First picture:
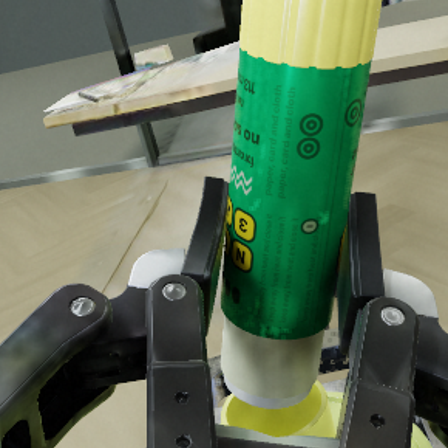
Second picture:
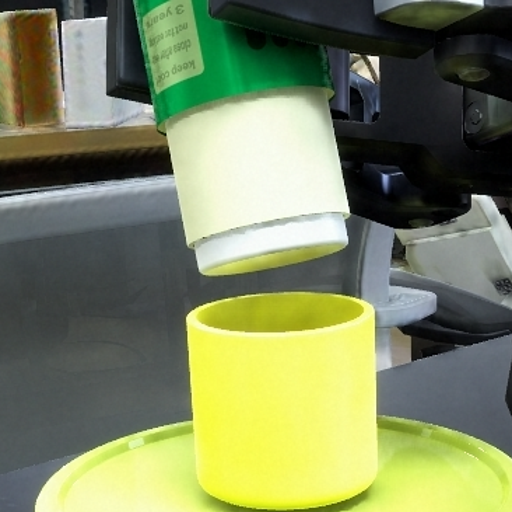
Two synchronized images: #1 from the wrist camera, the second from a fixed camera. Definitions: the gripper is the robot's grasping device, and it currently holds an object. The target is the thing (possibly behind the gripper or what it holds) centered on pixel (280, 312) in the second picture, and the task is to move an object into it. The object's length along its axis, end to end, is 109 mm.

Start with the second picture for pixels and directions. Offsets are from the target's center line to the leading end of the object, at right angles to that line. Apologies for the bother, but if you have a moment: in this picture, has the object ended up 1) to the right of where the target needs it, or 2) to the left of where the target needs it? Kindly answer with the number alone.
2

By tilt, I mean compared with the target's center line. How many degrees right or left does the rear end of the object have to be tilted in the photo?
8.3° right.

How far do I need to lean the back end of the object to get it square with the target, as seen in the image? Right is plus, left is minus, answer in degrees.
8.3°

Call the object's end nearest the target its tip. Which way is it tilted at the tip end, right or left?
right

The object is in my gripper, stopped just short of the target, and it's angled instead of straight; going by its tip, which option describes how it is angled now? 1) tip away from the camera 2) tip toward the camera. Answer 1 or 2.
2

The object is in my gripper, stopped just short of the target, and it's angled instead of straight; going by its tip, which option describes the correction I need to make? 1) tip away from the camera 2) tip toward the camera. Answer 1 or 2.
1

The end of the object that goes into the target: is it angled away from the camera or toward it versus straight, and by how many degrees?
Toward the camera, 16.6°
